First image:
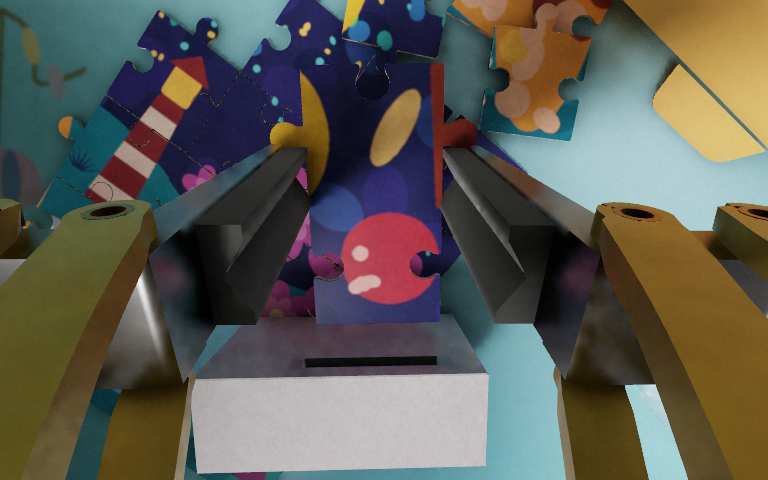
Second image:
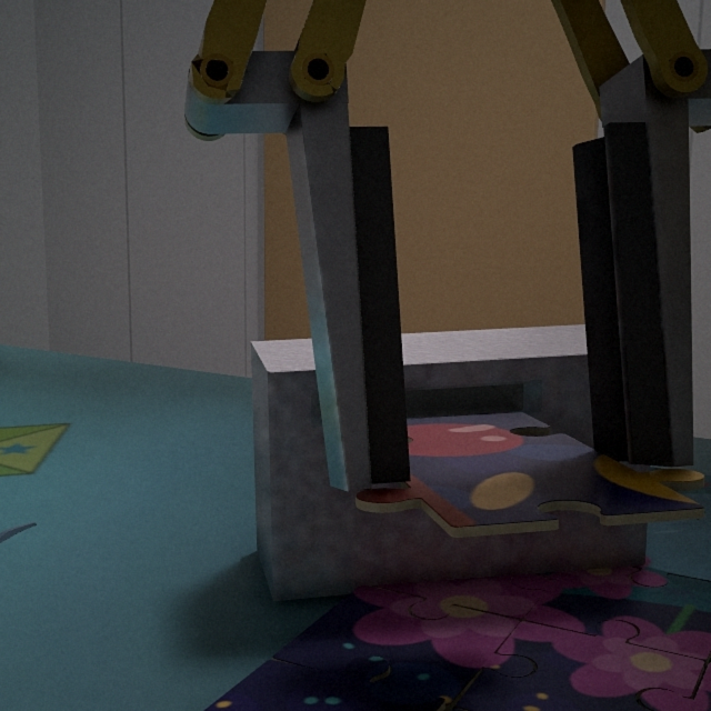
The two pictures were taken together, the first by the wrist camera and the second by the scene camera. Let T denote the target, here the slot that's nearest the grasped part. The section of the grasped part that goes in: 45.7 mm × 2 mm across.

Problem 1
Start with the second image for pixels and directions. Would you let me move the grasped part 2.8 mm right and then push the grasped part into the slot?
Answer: No. Swing the grasped part's tail end 5 degrees down in the image, pivoting on its leading end. Then make that move, and push it straight in.

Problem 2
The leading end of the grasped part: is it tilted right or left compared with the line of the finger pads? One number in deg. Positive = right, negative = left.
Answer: -2
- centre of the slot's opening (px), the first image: (371, 361)
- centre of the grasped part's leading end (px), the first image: (378, 322)
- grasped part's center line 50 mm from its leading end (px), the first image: (375, 186)
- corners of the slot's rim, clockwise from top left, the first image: (304, 358), (437, 356), (440, 364), (301, 367)
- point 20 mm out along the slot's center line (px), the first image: (370, 310)
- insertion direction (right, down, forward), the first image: [0.01, 0.99, 0.14]
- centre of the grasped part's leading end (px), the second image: (434, 421)
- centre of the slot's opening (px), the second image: (428, 403)
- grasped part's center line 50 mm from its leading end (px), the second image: (504, 468)
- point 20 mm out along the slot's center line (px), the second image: (451, 424)
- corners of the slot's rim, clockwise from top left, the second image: (330, 395), (523, 383), (523, 410), (331, 423)
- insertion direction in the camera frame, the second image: [-0.20, -0.22, 0.95]
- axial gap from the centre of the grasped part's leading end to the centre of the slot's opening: 15.3 mm
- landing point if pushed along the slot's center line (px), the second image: (418, 404)
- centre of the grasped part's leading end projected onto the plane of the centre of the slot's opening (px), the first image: (378, 361)

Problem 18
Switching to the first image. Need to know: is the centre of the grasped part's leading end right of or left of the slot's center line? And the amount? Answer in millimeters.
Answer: right, 2.8 mm

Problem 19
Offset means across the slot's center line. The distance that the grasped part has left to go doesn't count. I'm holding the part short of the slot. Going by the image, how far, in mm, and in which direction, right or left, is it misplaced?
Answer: 2.8 mm, right
